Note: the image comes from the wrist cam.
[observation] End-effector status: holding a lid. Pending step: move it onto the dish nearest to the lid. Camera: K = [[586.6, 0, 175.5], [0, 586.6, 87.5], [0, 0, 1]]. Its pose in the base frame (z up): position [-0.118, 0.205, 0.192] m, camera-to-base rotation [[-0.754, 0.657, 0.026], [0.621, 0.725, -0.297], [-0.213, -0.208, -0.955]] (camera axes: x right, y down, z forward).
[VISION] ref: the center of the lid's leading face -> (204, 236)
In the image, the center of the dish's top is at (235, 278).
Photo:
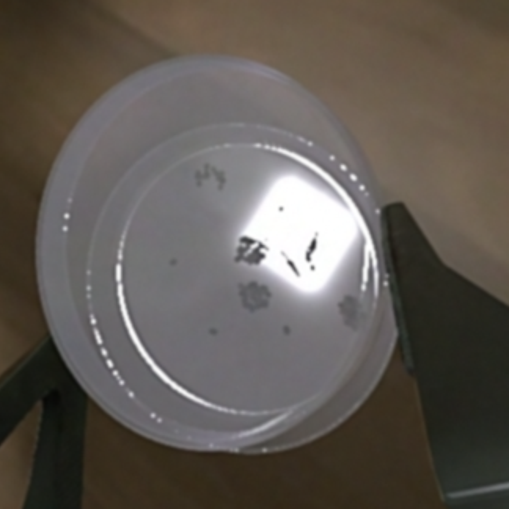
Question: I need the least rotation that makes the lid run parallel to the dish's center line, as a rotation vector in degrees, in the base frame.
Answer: [-12, -11, 0]
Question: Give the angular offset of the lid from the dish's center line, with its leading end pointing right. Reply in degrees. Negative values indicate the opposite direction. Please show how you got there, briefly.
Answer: Leading end at (204, 236)
10 mm back along its center line: (186, 235)
If it were straight, that would be at (197, 237)
The difference has a component of 11.1 px left
At about 4.05 px/mm, that's 11.1 / 4.05 = 2.7 mm
Its rear end leans asin(2.7 / 10) = 16° that way, so its leading end points right
So: 16
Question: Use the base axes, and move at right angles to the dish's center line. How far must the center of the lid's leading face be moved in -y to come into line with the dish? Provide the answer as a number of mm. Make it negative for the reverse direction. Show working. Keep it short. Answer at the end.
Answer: Move right ≈ 5.6 mm, along [-0.77, 0.64, 0.00]
Move down in the image ≈ 11.9 mm, along [0.64, 0.77, 0.00]
y: 5.6 × 0.64 + 11.9 × 0.77 = 12.7 mm
So: -12.7
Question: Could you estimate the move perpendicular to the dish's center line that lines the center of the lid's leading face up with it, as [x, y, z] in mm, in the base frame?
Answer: [3.2, 12.8, 0.0]
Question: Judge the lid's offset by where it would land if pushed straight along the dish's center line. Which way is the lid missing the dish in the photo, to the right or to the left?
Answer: It's missing it to the left.
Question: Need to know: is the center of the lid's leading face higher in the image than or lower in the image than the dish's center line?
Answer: Higher
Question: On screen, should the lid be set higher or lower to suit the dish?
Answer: lower
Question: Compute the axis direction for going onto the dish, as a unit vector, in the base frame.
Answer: [0.00, 0.00, -1.00]
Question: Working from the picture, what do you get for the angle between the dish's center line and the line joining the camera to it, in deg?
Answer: 9
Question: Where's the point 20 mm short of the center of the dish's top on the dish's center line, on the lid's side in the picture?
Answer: (225, 286)
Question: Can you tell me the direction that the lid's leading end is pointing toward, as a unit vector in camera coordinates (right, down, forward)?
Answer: [0.47, 0.23, 0.85]
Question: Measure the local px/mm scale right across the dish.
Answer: 3.6
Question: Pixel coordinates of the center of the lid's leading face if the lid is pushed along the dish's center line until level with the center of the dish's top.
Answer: (214, 234)
